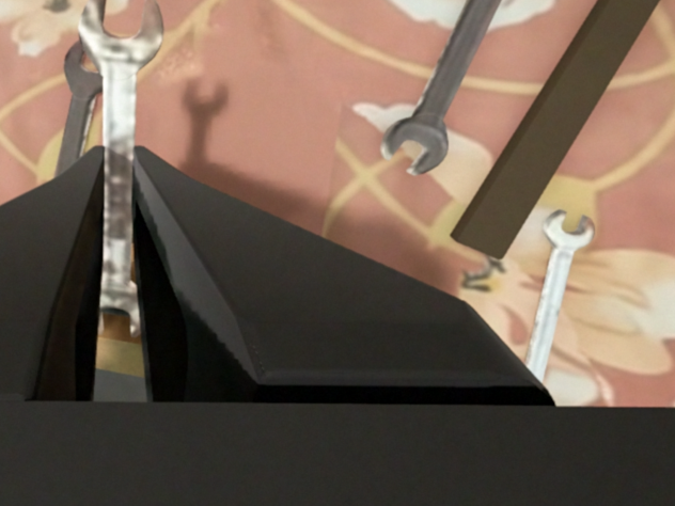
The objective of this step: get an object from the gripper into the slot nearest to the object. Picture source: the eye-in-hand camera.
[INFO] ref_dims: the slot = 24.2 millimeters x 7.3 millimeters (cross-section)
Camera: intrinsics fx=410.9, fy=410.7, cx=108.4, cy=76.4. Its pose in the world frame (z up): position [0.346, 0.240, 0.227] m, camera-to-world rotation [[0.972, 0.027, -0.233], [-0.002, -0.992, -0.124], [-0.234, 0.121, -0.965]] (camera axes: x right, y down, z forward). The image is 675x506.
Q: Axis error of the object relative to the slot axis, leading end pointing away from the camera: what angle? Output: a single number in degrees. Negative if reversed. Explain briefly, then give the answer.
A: If it were straight, the object would be seen about 28° from end-on
It's seen about 38° from end-on
Its rear end leans 38 - 28 = 10° away from the camera, so its leading end points toward the camera
Answer: -10
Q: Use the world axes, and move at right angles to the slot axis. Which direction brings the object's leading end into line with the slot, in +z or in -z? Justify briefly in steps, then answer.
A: Move right ≈ 1.1 mm, along [0.94, 0.14, -0.32]
Move away from the camera ≈ 11.6 mm, along [-0.35, 0.37, -0.86]
z: 1.1 × -0.32 + 11.6 × -0.86 = -10.3 mm
Answer: -z
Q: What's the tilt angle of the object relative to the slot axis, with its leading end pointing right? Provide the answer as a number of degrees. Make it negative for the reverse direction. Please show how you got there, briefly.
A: Leading end at [115, 332]
50 mm back along its center line: [119, 191]
If it were straight, that would be at [97, 217]
The difference has a component of 27.0 px right
At about 4.05 px/mm, that's 27.0 / 4.05 = 6.7 mm
Its rear end leans asin(6.7 / 50) = 8° that way, so its leading end points left
Answer: -8
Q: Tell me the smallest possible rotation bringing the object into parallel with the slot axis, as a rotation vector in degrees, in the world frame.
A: [11, -2, 4]
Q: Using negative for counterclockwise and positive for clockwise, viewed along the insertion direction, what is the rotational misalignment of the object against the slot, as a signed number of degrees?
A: -7°
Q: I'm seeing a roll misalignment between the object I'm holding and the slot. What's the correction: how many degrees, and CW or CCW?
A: 7° CW
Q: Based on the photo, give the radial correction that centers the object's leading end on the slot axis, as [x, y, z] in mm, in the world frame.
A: [-3.1, 4.5, -10.3]
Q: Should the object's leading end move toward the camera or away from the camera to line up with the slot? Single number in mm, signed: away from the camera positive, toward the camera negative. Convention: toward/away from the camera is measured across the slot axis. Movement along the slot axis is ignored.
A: 11.6
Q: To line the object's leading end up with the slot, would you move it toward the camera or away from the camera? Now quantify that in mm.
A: Away, 11.6 mm
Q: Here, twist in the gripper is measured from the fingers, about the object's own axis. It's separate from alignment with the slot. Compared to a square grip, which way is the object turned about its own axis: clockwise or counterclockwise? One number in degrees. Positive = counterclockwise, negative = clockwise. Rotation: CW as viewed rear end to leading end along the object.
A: -6
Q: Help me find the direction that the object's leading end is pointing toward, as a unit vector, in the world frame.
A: [-0.07, -0.97, -0.21]
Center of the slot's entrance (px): [114, 301]
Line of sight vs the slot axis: 32 degrees
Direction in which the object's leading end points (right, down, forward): [-0.02, 0.94, 0.34]
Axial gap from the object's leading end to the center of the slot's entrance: 3.5 mm
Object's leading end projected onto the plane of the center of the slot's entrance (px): [116, 339]
